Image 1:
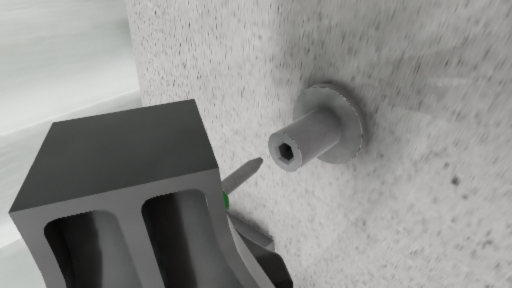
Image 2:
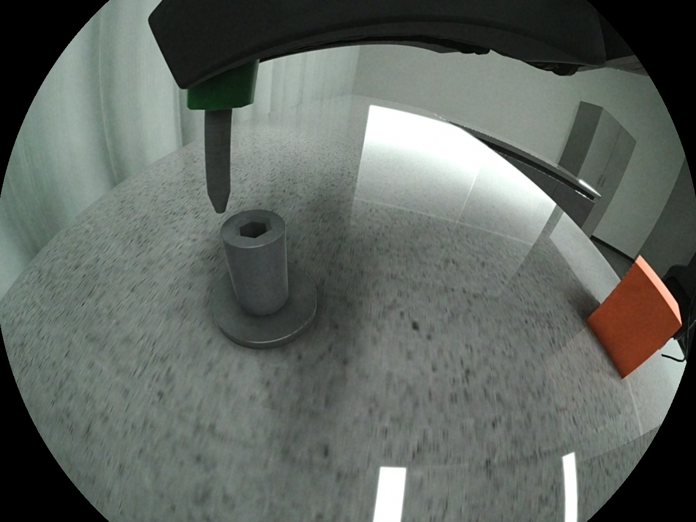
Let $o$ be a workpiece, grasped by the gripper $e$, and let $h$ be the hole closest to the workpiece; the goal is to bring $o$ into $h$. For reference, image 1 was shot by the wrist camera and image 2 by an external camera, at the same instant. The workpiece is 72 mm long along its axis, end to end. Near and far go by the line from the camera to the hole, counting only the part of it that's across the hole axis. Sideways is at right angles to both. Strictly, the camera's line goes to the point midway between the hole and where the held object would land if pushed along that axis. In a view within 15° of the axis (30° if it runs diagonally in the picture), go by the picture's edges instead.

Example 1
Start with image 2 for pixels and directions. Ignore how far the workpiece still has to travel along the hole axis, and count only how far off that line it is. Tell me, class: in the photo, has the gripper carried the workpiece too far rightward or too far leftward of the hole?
It has carried it too far leftward.
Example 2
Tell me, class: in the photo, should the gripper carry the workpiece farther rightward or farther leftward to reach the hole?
It should carry it farther rightward.
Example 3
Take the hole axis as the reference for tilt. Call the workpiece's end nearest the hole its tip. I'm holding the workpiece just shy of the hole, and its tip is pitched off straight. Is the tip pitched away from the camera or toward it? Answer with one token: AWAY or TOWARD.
AWAY
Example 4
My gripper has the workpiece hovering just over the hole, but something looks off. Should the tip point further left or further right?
Further right.
